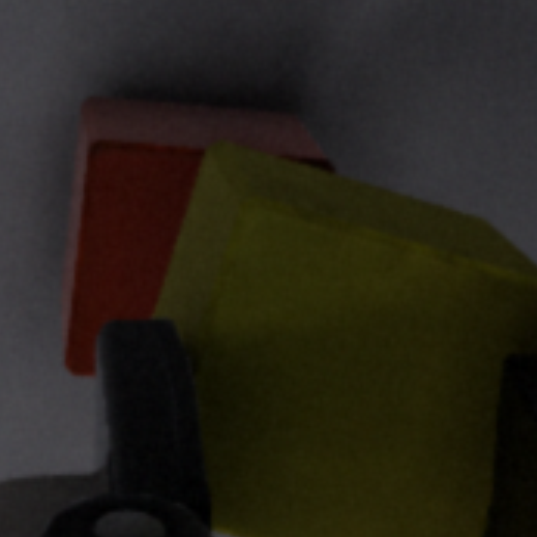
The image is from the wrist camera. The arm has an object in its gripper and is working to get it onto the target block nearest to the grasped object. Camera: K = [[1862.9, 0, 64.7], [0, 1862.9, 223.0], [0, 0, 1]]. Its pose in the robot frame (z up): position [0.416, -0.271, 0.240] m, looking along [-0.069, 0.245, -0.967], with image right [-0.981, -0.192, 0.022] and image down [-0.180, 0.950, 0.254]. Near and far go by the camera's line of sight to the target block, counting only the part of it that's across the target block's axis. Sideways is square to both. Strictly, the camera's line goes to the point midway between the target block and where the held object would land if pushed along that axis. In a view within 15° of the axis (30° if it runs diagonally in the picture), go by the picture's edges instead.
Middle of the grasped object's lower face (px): (305, 316)
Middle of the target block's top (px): (198, 270)
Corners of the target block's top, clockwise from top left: (86, 138), (338, 160), (307, 397), (63, 377)
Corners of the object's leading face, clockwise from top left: (210, 135), (495, 220), (396, 489), (119, 410)
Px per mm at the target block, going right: 8.5
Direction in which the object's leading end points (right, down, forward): [-0.03, -0.23, 0.97]
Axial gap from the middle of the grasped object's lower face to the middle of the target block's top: 31 mm
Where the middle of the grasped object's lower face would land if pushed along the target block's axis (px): (266, 236)
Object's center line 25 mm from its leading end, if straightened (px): (346, 401)
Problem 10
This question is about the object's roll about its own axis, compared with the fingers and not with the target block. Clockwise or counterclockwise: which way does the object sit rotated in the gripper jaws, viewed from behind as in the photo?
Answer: Clockwise
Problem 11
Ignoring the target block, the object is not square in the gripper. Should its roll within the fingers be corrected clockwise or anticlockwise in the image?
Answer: Anticlockwise
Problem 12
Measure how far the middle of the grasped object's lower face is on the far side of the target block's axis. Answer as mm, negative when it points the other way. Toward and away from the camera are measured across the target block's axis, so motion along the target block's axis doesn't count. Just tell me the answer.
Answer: -1
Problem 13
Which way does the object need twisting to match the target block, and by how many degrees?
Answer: Counterclockwise, 12°
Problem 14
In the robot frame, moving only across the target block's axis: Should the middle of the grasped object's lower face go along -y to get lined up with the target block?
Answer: No
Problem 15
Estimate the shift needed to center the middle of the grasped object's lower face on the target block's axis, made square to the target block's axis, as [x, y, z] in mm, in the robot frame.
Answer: [7.0, 5.6, 0.0]
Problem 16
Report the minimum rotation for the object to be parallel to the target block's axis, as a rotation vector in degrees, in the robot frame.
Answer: [-2, 0, 0]
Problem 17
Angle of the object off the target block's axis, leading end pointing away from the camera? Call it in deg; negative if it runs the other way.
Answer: 1
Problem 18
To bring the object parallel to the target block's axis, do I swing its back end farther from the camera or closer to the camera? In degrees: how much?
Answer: Farther, 1 degree
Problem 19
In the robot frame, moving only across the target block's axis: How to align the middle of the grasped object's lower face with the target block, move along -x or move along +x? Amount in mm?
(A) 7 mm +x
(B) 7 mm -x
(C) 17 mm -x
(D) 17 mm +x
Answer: A
